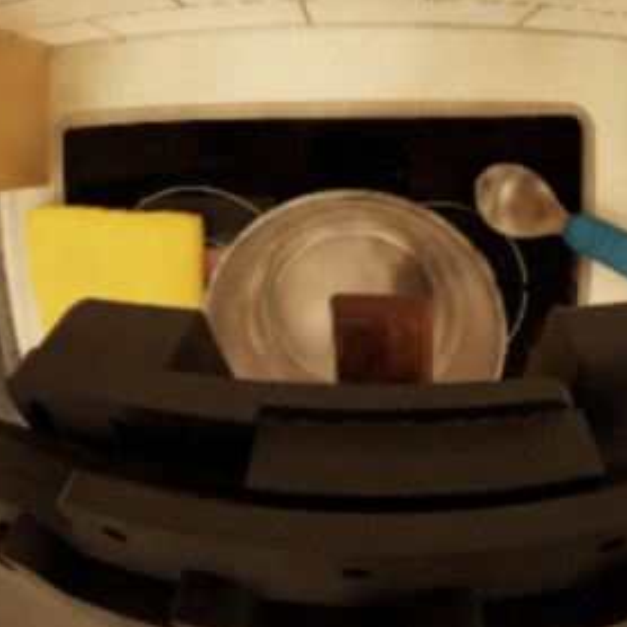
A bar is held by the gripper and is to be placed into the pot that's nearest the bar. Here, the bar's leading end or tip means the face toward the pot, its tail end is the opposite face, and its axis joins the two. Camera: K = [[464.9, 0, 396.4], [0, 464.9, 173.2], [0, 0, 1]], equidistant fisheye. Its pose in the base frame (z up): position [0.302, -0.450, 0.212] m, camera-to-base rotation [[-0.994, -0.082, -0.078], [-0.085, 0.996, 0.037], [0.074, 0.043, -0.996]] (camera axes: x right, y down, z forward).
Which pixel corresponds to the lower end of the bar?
(384, 386)
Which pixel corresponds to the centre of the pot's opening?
(353, 351)
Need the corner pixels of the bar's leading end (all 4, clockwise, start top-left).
(329, 292), (434, 293), (432, 462), (342, 458)
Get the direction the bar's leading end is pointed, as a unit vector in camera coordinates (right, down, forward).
[0.07, -0.08, 0.99]
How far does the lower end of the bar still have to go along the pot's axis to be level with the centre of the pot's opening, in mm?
13 mm
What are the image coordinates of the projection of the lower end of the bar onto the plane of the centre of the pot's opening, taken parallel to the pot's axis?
(382, 370)
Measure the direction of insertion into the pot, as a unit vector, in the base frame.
[0.00, 0.00, -1.00]
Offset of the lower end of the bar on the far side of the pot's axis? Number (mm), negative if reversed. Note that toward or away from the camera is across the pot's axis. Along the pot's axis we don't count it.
8
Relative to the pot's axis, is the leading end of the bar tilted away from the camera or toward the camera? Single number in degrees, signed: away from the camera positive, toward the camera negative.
-2
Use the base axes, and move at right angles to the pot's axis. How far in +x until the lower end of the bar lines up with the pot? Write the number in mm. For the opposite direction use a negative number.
11
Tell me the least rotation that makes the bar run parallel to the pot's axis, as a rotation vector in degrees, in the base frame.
[3, -8, 0]
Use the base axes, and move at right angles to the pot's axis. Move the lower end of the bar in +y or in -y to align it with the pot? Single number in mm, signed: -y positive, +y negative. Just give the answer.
7
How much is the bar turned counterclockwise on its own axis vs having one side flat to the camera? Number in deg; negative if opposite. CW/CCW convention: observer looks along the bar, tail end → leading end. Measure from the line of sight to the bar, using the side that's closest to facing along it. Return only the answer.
11
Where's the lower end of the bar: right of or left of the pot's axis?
right
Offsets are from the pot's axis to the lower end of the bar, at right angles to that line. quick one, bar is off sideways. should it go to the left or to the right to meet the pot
to the left
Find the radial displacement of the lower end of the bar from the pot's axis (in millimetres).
14
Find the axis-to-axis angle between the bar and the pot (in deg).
9
